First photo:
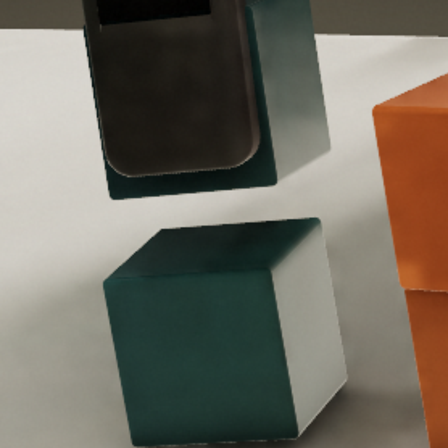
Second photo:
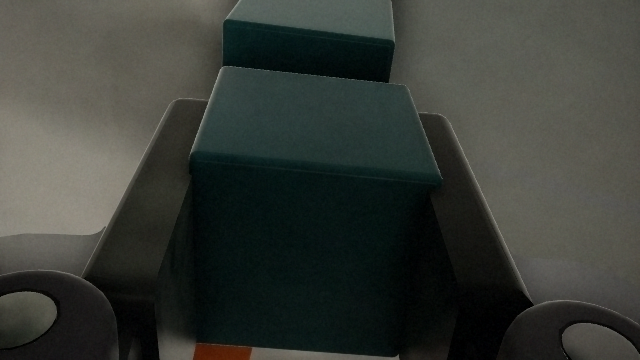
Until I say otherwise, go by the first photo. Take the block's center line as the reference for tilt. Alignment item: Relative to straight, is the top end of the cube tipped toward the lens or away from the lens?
The top end is tipped 5° away from the lens.
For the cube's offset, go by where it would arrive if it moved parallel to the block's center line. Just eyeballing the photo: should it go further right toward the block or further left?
It should go further left.
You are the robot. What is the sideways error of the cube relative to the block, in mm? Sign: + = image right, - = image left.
+3.2 mm
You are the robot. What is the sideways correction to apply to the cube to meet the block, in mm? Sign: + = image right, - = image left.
-3.2 mm
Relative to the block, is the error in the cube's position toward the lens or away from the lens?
Away from the lens
